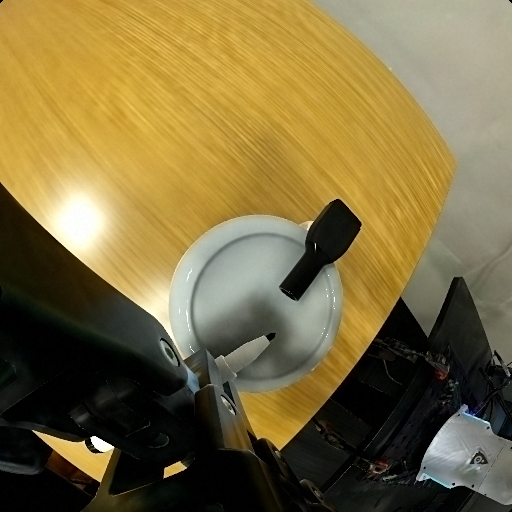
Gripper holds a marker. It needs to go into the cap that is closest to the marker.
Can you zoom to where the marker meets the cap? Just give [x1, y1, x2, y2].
[190, 270, 350, 430]
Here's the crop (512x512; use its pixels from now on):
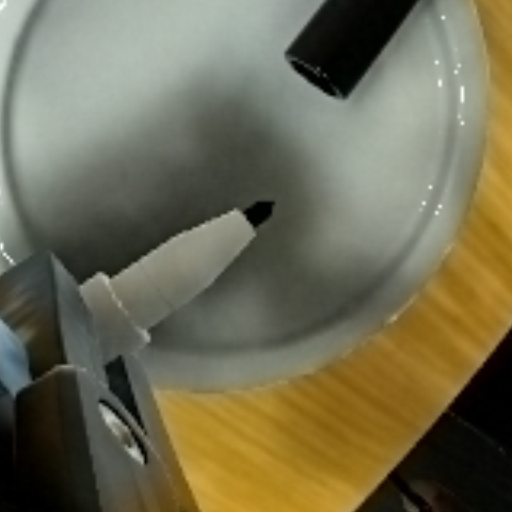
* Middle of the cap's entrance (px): [313, 78]
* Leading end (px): [274, 201]
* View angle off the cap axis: 80°
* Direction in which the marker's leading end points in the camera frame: [0.81, -0.54, 0.23]
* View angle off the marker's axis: 83°
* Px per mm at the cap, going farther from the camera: 1.5
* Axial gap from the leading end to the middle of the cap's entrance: 15 mm
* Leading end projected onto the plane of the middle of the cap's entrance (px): [353, 98]
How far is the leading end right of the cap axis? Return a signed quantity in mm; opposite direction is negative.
5
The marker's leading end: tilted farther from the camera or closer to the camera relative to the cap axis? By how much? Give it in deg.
Farther, 5°
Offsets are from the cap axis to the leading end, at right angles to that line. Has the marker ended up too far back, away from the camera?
No
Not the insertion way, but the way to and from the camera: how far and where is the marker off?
5 mm too close to the camera
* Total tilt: 16°
